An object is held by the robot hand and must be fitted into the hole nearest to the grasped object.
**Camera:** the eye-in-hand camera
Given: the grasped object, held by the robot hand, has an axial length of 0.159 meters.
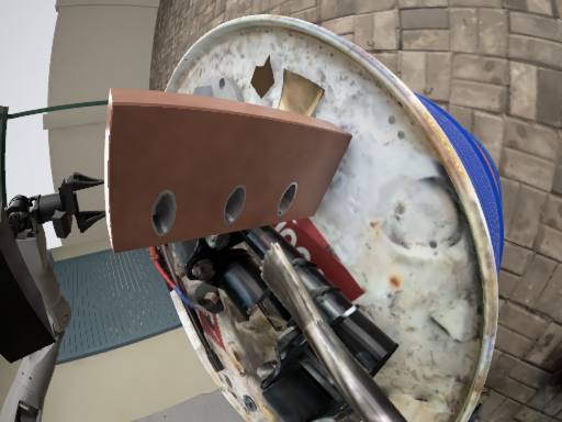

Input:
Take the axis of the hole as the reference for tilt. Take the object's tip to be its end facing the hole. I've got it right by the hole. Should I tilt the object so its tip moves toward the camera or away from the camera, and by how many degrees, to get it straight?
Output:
Tip toward the camera, 12°
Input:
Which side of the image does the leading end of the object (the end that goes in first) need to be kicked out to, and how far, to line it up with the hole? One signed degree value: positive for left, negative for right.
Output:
6°
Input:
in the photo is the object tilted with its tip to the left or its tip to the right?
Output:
right
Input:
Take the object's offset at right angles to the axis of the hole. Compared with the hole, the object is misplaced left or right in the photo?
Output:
Left
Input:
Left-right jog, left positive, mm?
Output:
-3 mm
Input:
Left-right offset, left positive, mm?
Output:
3 mm
